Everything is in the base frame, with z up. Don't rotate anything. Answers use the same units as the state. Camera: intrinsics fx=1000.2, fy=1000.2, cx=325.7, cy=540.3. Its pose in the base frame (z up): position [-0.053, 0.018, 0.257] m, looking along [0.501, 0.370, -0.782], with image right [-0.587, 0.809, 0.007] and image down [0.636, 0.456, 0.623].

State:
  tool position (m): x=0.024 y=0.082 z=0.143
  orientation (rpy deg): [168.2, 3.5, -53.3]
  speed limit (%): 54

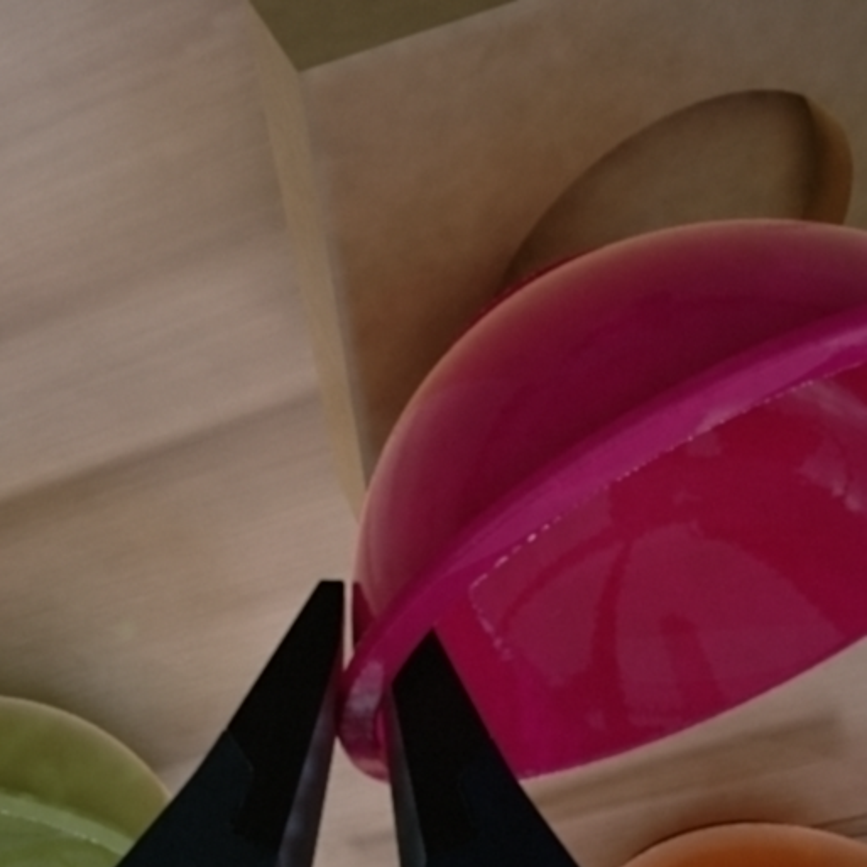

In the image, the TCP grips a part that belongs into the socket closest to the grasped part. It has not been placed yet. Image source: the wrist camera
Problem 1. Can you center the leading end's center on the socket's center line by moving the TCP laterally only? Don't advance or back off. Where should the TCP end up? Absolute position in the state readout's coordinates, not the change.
x=0.006 y=0.097 z=0.136
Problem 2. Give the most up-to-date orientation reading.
[168.2, 3.5, -53.3]
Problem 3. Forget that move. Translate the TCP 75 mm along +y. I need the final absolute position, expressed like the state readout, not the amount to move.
x=0.024 y=0.157 z=0.143
